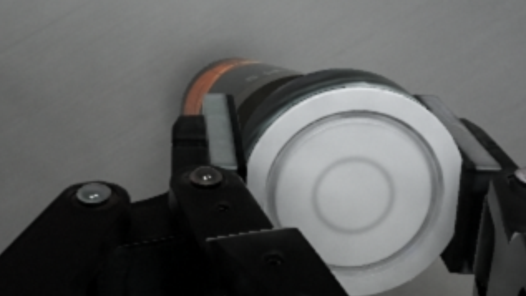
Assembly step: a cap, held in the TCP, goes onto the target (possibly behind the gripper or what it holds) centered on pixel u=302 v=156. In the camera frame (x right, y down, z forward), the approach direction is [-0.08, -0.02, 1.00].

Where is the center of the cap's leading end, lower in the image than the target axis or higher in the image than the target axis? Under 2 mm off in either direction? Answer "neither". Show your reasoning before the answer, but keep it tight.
Leading end at [336, 168], target at [302, 156]
Gap along the axis ≈ 37.1 mm
Pushed straight on, it lands at [287, 137]
Its miss has a component of 19.0 px toward the top of the picture
Scale that way ≈ 4.06 px/mm
Offset = 19.0 / 4.06 = 4.7 mm
Final answer: higher
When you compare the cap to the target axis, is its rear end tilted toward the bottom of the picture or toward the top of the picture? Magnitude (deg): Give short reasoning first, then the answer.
Leading end at [336, 168]
10 mm back along its center line: [349, 189]
If it were straight, that would be at [354, 179]
The difference has a component of 10.5 px toward the bottom of the picture
At about 5.46 px/mm, that's 10.5 / 5.46 = 1.9 mm
Its rear end leans asin(1.9 / 10) = 11° that way, so its leading end points toward the top of the picture
Final answer: down, 11 deg
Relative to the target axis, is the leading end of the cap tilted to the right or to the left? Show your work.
Leading end at [336, 168]
10 mm back along its center line: [349, 189]
If it were straight, that would be at [354, 179]
The difference has a component of 4.4 px to the left
At about 5.33 px/mm, that's 4.4 / 5.33 = 0.8 mm
Its rear end leans asin(0.8 / 10) = 5° that way, so its leading end points to the right
Final answer: right
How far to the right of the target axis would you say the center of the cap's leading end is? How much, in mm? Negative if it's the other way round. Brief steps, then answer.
Leading end at [336, 168], target at [302, 156]
Gap along the axis ≈ 37.1 mm
Pushed straight on, it lands at [287, 137]
Its miss has a component of 14.8 px to the left
Scale that way ≈ 3.99 px/mm
Offset = 14.8 / 3.99 = 3.7 mm
Final answer: -3.7
